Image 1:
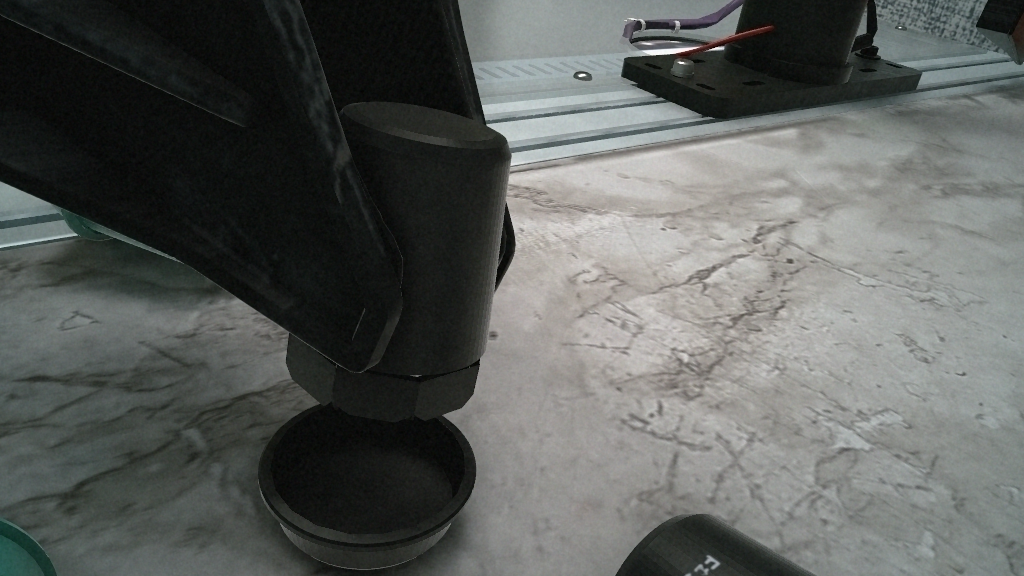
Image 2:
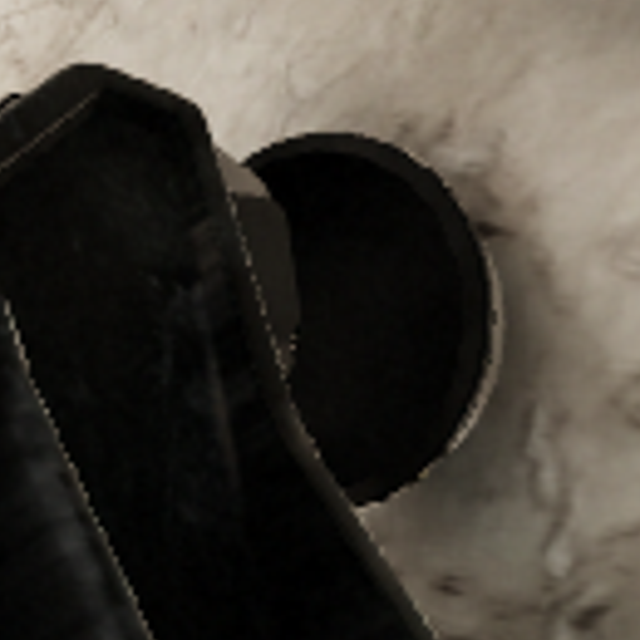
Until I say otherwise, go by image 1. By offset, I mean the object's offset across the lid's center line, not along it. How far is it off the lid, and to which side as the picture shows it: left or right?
1.5 mm to the right

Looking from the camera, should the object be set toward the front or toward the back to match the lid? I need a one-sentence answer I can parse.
It should be set toward the front.

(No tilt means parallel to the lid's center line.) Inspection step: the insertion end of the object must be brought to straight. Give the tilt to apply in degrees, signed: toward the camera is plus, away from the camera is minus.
-7°

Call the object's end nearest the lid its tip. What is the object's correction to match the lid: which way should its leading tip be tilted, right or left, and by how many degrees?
Right, 6 degrees

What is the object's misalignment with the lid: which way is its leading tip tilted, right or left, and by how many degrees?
Left, 6 degrees

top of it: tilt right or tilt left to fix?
left
